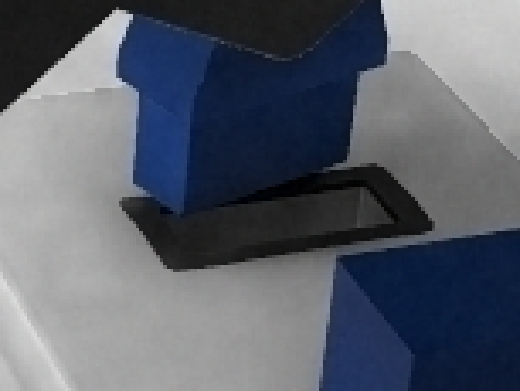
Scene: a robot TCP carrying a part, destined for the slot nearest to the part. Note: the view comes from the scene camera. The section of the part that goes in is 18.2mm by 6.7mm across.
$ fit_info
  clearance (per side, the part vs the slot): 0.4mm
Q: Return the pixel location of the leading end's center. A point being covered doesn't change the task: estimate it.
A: [241, 170]
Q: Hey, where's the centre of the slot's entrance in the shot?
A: [279, 214]
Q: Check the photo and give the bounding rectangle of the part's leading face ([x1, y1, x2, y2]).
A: [131, 127, 348, 217]
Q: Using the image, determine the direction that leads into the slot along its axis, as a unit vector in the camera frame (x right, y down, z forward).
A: [-0.06, 0.83, 0.55]
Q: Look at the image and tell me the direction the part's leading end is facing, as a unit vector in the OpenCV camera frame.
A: [-0.08, 0.84, 0.54]
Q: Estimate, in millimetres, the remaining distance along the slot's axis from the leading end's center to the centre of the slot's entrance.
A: 3 mm
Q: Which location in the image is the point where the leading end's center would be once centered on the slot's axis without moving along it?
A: [282, 187]
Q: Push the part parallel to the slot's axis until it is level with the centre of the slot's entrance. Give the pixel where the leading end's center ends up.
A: [238, 198]
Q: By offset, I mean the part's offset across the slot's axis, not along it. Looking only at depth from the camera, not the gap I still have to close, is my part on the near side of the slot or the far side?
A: It's on the far side.
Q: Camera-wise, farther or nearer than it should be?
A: Farther
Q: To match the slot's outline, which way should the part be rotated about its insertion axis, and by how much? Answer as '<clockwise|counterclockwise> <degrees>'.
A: clockwise 17
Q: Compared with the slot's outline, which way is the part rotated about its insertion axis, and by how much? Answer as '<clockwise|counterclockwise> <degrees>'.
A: counterclockwise 17
